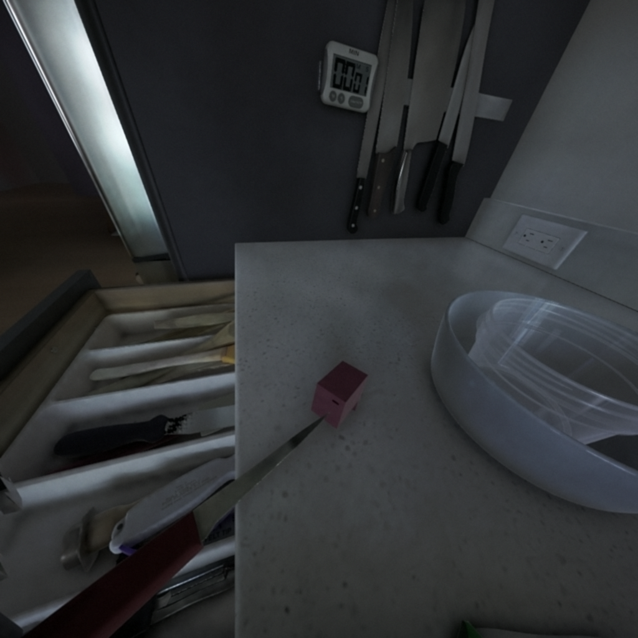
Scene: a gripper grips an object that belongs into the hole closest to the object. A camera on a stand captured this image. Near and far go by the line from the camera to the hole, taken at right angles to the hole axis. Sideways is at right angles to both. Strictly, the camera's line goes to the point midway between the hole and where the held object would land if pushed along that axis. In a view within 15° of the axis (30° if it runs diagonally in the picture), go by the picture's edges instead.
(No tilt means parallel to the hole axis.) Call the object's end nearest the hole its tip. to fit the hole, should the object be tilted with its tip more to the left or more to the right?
left
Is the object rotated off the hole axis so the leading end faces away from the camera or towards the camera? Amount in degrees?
Towards, 11°
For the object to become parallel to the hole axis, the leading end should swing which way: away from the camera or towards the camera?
Away
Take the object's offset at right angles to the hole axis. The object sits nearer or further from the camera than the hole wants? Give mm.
Further, 3.8 mm.
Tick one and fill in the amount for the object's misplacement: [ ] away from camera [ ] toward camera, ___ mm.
Away from camera, 3.8 mm
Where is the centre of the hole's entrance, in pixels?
(335, 402)
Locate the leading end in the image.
(330, 411)
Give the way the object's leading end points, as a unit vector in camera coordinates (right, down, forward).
[0.73, -0.32, 0.61]
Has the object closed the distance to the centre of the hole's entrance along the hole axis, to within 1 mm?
No
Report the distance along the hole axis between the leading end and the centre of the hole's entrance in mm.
5.3 mm
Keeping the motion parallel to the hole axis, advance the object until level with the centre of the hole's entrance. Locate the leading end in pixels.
(334, 406)
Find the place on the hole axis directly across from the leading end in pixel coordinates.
(331, 407)
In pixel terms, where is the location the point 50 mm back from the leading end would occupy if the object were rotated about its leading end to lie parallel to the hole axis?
(271, 480)
